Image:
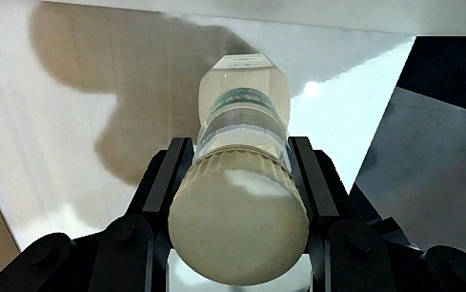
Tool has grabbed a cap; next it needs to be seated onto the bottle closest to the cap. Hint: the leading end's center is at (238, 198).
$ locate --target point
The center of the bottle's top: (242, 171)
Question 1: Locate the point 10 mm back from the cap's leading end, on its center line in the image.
(237, 214)
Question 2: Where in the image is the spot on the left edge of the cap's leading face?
(182, 195)
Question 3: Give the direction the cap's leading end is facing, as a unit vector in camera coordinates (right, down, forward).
[0.09, -0.30, 0.95]
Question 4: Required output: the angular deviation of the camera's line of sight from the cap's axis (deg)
31
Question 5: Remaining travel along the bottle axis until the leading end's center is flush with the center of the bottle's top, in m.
0.008 m
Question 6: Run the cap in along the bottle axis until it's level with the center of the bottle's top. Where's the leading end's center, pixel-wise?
(238, 185)
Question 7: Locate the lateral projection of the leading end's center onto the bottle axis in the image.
(242, 183)
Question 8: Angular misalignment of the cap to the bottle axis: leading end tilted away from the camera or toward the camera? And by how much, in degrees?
9 degrees away
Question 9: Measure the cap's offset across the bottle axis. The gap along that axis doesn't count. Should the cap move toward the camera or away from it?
toward
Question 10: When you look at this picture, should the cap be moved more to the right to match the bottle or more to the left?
right
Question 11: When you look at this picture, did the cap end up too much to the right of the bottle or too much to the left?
left
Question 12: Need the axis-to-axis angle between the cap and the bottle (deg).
9
